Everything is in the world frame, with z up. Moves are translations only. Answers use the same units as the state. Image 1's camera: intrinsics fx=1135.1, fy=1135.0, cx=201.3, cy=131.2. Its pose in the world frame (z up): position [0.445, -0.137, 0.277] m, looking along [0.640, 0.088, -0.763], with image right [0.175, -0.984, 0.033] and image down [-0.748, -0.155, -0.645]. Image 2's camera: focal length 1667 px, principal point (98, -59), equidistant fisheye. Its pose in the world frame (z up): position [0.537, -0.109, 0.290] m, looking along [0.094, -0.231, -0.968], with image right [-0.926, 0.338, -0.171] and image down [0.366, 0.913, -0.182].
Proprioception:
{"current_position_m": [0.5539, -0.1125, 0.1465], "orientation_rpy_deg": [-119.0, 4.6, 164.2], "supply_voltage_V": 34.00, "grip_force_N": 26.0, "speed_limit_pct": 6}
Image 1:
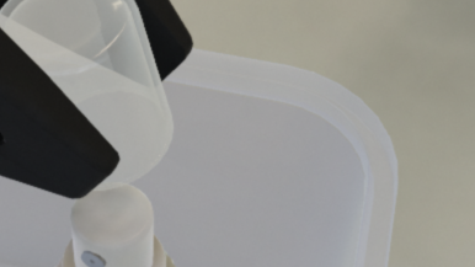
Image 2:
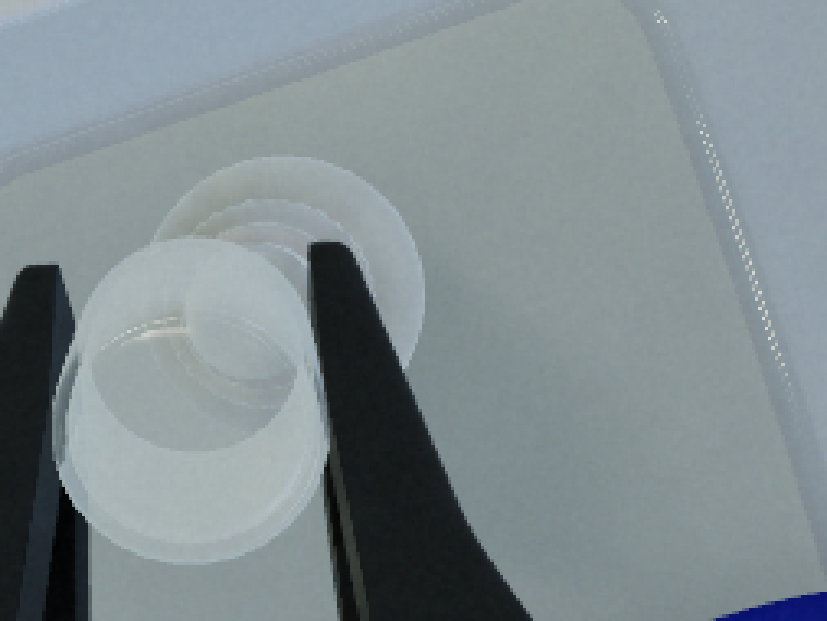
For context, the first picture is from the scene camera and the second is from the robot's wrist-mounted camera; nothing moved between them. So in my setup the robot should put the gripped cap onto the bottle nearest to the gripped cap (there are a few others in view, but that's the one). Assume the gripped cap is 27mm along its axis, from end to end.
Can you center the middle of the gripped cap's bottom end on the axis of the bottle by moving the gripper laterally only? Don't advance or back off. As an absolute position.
[0.5489, -0.1140, 0.1465]
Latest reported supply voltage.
34.00 V
